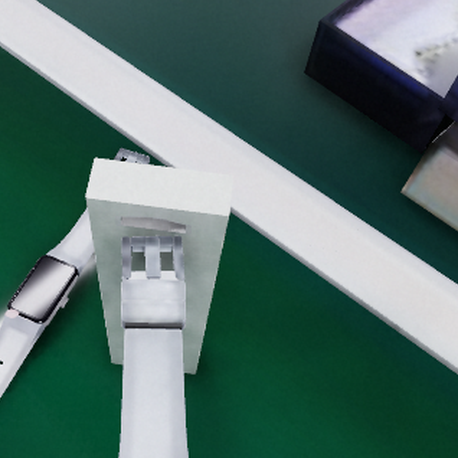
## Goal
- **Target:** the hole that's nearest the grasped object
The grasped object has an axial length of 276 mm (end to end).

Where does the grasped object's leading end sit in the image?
(152,236)

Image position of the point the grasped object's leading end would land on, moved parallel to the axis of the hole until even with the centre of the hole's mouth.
(153,232)

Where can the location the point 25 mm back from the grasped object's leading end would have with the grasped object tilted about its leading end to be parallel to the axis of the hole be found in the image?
(141,298)

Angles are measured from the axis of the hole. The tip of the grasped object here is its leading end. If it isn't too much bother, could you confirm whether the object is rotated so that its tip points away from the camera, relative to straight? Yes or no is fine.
Yes

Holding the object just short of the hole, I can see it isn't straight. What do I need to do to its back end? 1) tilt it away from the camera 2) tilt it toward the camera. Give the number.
1

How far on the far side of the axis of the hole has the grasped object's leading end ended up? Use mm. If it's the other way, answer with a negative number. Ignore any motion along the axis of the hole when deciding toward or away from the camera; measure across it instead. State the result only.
3.6

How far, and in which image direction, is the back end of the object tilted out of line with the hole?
7° to the right

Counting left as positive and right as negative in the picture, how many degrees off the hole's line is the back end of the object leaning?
-7°

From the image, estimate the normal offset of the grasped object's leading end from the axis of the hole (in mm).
3.6
